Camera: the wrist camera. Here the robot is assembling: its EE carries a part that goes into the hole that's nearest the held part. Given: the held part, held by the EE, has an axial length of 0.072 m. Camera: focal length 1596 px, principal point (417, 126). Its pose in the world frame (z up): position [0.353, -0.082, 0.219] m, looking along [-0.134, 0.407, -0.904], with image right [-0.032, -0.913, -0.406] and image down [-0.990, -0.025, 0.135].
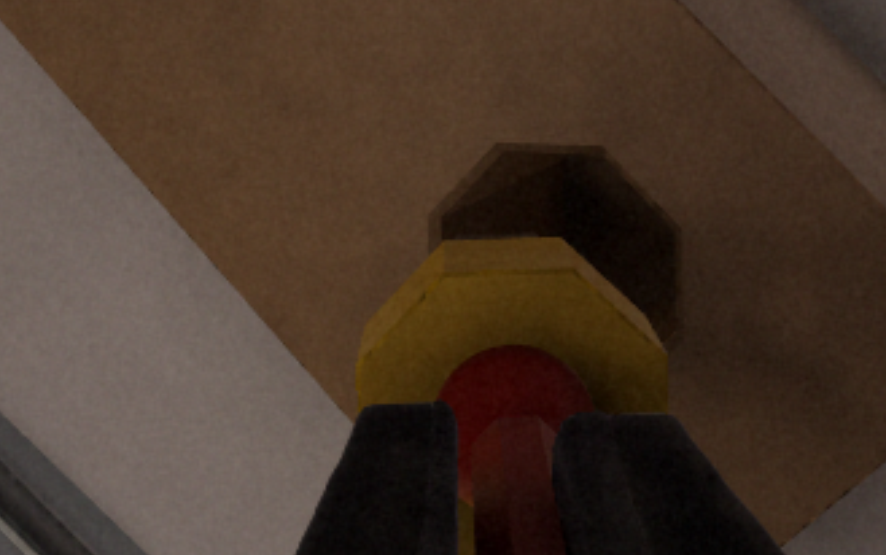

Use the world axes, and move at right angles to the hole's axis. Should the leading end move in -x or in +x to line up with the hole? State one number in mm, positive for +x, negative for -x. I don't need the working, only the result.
0

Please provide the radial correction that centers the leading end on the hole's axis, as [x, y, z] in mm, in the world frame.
[0.0, 1.7, 0.0]

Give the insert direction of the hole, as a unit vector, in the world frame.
[0.00, 0.00, -1.00]

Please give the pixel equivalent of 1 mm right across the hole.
9.8

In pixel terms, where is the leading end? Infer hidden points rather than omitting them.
(499, 325)

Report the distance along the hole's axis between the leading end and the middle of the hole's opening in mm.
19 mm

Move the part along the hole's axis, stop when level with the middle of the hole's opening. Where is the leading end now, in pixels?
(568, 277)

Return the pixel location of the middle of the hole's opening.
(551, 276)

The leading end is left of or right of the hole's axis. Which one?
right

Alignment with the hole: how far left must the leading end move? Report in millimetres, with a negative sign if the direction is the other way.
2

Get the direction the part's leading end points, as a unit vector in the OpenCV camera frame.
[0.02, -0.10, 1.00]

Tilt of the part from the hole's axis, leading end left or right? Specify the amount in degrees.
left, 22.9°

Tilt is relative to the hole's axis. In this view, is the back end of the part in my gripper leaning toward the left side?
No

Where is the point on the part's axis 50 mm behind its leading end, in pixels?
(528, 527)

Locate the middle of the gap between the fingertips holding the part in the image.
(531, 379)

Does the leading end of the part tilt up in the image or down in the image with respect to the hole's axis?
down

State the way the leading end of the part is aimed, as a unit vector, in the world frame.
[-0.04, 0.39, -0.92]
